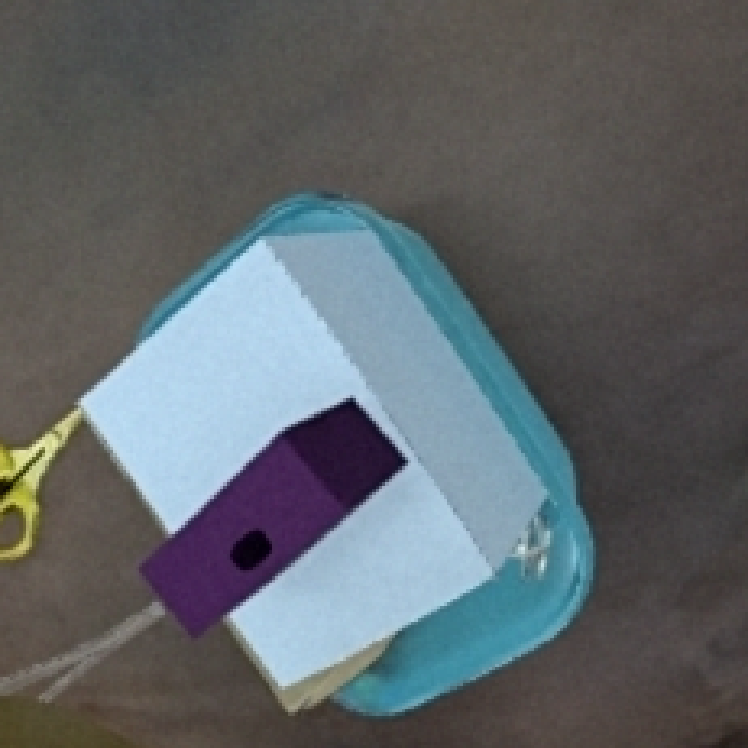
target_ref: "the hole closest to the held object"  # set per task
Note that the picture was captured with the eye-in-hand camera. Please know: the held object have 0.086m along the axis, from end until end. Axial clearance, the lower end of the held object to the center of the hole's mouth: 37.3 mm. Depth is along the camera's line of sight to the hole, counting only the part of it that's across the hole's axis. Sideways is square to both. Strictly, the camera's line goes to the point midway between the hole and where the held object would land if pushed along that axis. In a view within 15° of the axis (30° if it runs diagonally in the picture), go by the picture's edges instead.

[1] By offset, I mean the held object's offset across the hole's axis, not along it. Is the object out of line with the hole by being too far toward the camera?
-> Yes
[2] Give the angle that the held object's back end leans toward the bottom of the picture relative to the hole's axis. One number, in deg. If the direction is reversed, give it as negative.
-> 0
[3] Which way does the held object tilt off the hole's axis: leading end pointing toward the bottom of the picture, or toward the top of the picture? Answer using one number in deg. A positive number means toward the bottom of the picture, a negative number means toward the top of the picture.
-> 0
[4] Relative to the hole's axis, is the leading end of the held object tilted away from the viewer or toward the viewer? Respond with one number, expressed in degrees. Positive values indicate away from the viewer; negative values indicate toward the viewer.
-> -1
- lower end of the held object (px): [157, 611]
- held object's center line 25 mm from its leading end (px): [54, 676]
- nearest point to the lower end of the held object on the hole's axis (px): [142, 621]
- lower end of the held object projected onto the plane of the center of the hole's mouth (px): [264, 540]
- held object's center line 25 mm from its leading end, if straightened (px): [56, 674]
